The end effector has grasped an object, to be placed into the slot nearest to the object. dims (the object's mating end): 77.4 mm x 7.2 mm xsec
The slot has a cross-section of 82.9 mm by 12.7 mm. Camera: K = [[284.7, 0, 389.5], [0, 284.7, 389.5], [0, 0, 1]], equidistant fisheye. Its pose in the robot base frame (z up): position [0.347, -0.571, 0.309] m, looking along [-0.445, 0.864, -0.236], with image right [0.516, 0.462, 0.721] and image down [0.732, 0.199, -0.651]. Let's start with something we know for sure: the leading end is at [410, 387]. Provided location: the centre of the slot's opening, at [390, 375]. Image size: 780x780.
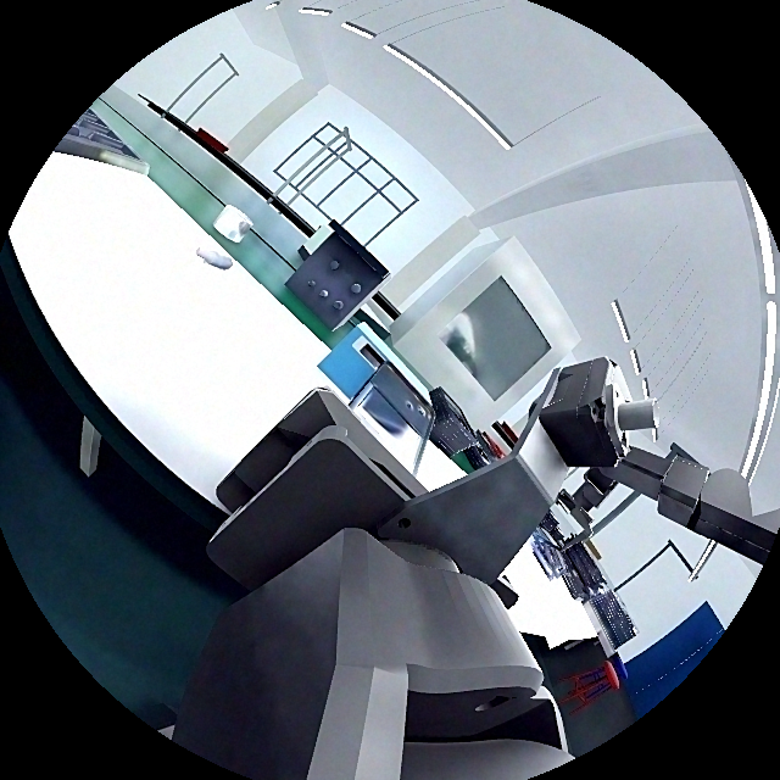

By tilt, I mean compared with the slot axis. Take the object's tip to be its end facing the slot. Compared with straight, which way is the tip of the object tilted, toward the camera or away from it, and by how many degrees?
Toward the camera, 10°
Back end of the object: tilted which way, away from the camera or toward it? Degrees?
Away from the camera, 10°
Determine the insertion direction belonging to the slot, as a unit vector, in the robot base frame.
[-0.63, 0.78, 0.00]
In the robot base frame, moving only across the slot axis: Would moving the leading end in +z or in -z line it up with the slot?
-z
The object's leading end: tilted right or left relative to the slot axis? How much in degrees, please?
15 degrees right
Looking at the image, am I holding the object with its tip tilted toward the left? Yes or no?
No
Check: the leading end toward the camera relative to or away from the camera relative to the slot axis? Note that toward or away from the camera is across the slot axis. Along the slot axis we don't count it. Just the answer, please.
away
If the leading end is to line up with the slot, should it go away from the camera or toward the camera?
toward
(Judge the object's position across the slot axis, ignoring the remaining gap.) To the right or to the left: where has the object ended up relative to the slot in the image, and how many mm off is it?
To the right, 21.1 mm
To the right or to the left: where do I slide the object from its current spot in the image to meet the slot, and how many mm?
To the left, 21.1 mm
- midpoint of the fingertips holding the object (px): [368, 475]
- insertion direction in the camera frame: [0.04, -0.30, 0.95]
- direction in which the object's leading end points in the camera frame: [0.29, -0.45, 0.85]
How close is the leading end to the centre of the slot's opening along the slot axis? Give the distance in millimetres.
Can't tell exactly from nearly end-on: roughly 0 to 17 mm. A side view would settle it.
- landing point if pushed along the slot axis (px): [410, 384]
